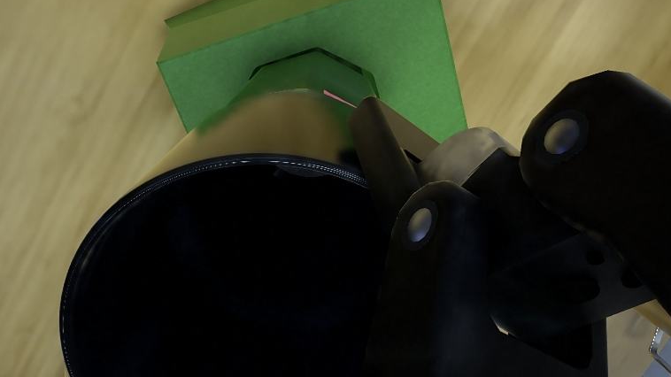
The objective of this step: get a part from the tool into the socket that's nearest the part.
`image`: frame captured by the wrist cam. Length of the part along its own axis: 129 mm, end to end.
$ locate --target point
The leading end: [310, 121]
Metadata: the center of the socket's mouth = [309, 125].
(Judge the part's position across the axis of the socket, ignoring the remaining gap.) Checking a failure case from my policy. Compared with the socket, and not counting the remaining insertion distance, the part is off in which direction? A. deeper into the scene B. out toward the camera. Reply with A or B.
B
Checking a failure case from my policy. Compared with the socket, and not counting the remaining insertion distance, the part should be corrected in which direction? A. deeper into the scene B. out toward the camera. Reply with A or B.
A
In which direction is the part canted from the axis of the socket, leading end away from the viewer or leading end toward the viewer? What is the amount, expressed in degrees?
Away, 6.4°
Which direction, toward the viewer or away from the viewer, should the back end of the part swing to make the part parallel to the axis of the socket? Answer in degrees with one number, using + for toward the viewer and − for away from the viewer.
-6.4
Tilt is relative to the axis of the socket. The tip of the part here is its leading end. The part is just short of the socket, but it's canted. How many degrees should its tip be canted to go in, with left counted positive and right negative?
+8.5°
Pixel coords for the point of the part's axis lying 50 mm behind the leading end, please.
[301, 174]
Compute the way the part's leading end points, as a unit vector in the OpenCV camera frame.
[0.05, -0.32, 0.94]
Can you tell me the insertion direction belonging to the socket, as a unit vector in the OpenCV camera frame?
[-0.12, -0.38, 0.92]
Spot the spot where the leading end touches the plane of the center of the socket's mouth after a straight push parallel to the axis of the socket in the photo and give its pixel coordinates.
[308, 116]
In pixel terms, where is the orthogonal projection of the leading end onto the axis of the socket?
[311, 130]
